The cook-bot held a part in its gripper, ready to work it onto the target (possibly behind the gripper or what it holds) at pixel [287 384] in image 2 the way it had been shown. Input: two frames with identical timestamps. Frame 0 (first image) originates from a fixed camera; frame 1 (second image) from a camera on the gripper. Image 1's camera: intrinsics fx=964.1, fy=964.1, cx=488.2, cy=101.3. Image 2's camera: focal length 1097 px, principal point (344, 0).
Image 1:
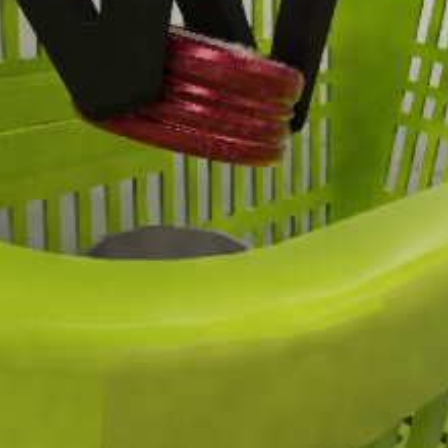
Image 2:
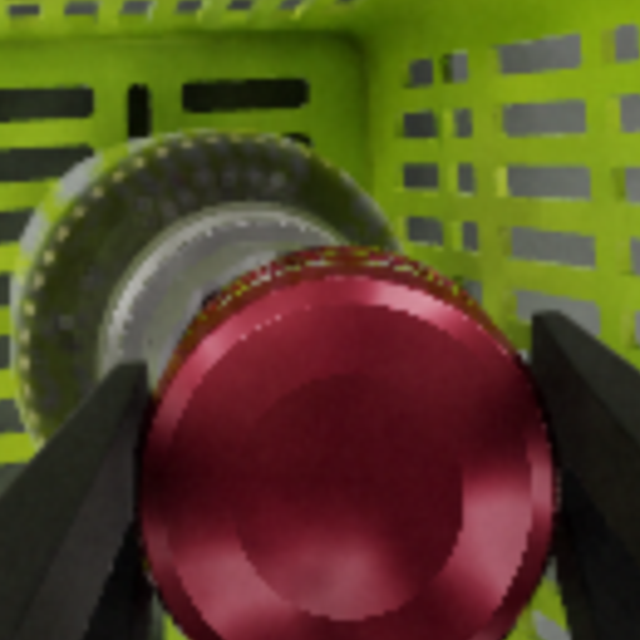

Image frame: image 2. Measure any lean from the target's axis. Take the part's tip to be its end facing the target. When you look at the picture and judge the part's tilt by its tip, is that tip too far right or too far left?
The tip is too far right.
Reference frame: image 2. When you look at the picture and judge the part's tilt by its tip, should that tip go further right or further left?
The tip should go further left.
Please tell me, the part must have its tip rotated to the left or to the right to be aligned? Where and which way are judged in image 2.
To the left.
